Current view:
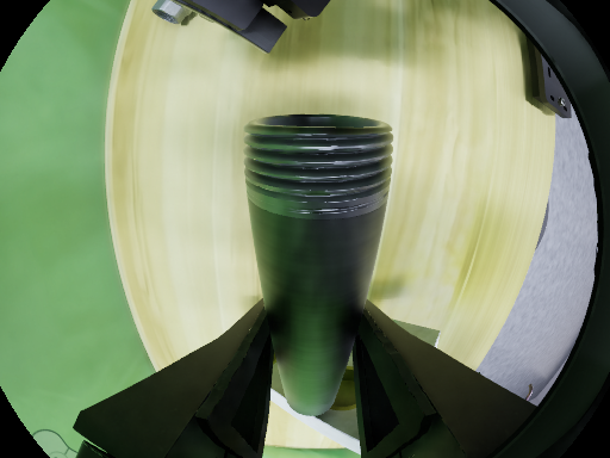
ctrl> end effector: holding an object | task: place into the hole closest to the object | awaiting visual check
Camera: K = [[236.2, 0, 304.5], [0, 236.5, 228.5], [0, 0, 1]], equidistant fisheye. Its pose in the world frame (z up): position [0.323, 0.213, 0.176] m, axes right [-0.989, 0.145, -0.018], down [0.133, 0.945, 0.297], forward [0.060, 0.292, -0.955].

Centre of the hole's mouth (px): (343, 387)
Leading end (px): (310, 393)
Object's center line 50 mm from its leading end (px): (312, 362)
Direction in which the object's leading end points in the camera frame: [0.00, 0.85, 0.53]
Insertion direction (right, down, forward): [0.14, 0.95, 0.29]
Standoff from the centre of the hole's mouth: 6.3 mm
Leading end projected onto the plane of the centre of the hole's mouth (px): (311, 398)

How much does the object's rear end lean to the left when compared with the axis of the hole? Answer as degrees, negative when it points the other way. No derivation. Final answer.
-7

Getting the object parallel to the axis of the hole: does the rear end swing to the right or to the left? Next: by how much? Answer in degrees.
Left, 7 degrees

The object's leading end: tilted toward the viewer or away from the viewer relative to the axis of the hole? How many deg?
Away, 16 degrees

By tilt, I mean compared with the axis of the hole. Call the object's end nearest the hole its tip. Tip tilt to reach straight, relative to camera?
16° toward the camera.

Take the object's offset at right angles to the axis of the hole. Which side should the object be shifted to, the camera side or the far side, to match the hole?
The far side, 5.3 mm.

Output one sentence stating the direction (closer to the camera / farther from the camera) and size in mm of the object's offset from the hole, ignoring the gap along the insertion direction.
The object is 5.3 mm closer to the camera.

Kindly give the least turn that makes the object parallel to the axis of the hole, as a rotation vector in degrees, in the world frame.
[15, 0, 8]

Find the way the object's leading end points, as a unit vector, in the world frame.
[0.14, 0.96, -0.26]

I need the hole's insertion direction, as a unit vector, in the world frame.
[0.00, 1.00, 0.00]

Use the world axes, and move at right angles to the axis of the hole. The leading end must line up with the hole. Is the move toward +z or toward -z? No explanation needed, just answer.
-z

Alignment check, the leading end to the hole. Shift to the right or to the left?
Right

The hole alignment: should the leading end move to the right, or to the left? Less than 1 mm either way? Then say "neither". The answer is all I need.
Right
